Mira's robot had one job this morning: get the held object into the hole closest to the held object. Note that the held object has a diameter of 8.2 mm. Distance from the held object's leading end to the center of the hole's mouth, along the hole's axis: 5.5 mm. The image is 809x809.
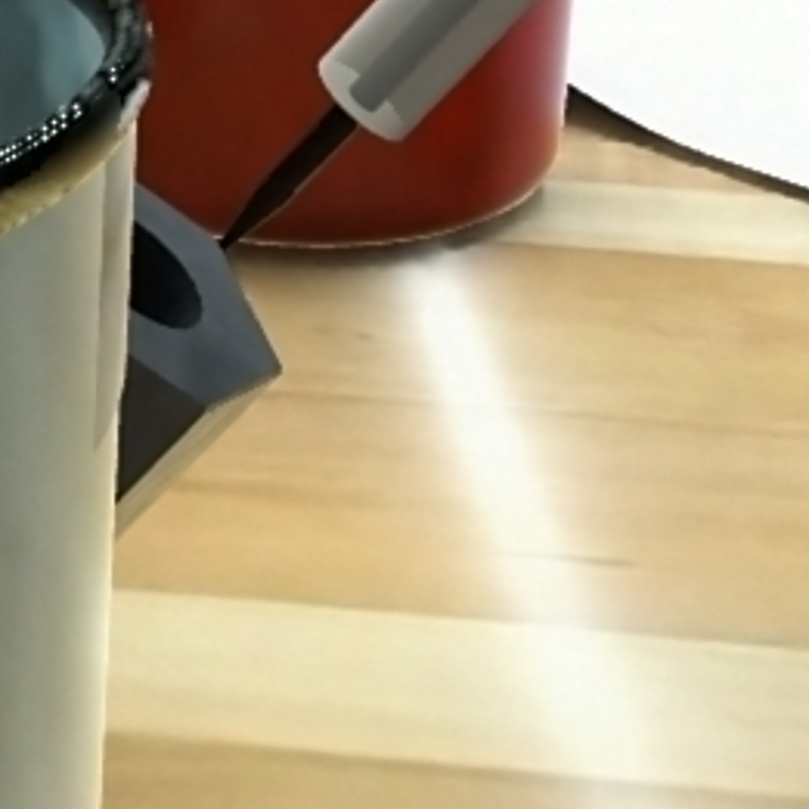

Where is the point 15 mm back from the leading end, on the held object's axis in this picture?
[352, 109]
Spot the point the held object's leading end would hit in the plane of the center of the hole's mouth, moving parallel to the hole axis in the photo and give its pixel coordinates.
[176, 295]
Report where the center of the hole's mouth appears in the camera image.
[137, 266]
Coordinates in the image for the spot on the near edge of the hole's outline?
[111, 293]
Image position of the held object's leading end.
[222, 247]
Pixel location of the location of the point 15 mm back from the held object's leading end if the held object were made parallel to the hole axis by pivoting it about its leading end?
[352, 109]
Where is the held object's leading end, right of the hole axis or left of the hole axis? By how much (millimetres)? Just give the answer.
Right, 3.6 mm
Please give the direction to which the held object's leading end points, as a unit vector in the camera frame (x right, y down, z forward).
[-0.64, 0.66, 0.39]
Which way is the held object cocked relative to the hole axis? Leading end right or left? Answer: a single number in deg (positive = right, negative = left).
0
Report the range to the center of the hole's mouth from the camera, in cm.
18.8 cm
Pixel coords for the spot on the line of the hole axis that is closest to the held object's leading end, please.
[183, 217]
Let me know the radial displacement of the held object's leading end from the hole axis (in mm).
3.7 mm
